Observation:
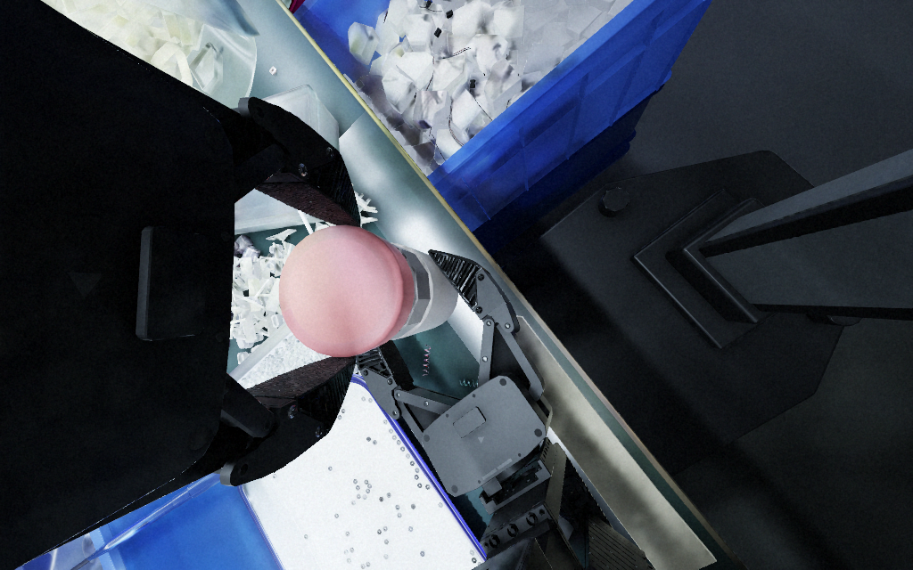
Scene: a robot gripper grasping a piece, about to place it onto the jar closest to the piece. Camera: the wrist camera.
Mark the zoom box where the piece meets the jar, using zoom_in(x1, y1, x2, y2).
zoom_in(280, 180, 480, 380)
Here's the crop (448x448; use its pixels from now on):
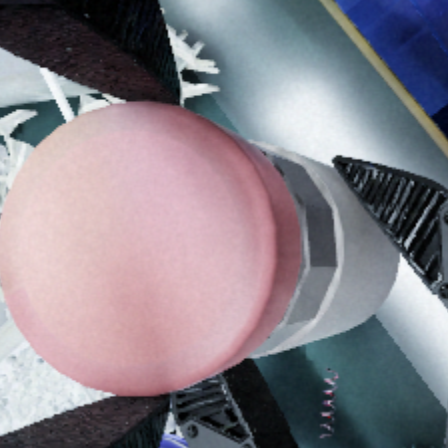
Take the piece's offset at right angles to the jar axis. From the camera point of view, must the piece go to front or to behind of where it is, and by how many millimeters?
To front, 5 mm
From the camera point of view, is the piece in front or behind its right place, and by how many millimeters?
Behind, 5 mm
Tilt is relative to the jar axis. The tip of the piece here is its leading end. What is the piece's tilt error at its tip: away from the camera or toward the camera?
The tip is off by 7° away from the camera.
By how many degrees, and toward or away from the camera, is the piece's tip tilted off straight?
7 degrees, away from the camera.
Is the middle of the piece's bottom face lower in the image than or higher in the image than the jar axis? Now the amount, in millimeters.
0 mm
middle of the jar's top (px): [202, 247]
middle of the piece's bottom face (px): [175, 248]
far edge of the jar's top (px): [102, 244]
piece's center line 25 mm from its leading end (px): [131, 247]
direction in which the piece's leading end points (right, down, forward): [0.13, 0.03, 0.99]
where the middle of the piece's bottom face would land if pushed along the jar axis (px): [187, 248]
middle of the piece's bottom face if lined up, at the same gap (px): [190, 247]
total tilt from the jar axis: 7°
